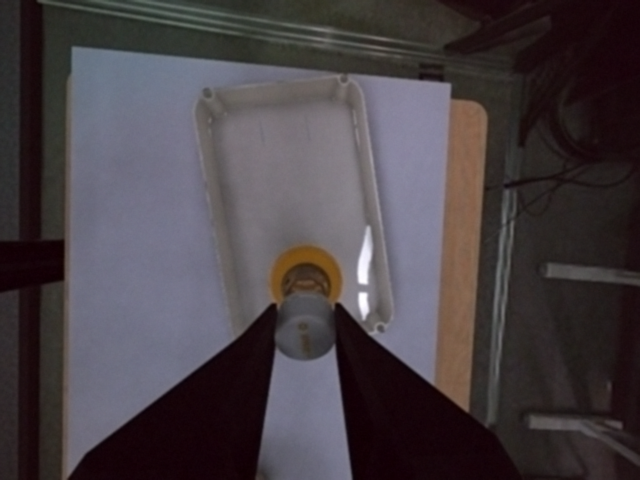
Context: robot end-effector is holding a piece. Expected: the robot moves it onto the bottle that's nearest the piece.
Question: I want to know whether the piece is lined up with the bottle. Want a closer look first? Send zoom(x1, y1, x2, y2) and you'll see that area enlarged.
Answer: zoom(250, 260, 350, 360)
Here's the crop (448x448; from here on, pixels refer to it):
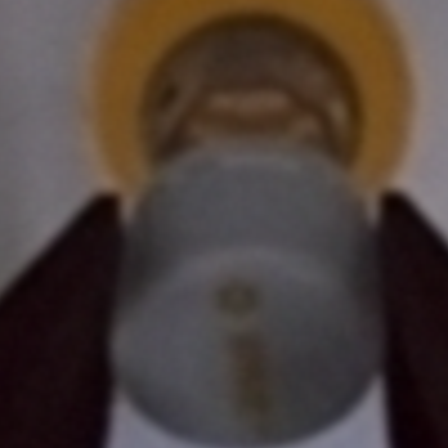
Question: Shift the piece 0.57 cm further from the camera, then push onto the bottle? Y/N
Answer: No. That move goes the wrong way. Tilt the piece's rear end 22° nearer to the camera, pivoting on its leading end. Shift the piece 0.57 cm nearer to the camera. Then push it straight on.
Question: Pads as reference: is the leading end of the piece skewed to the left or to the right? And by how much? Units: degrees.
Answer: 0°
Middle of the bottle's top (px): x=251, y=169
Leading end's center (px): x=250, y=235
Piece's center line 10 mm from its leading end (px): x=249, y=297
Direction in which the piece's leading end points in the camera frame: [-0.05, -0.41, 0.91]
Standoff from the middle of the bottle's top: 0.88 cm
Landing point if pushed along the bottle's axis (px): x=251, y=210
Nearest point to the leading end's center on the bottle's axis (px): x=251, y=190
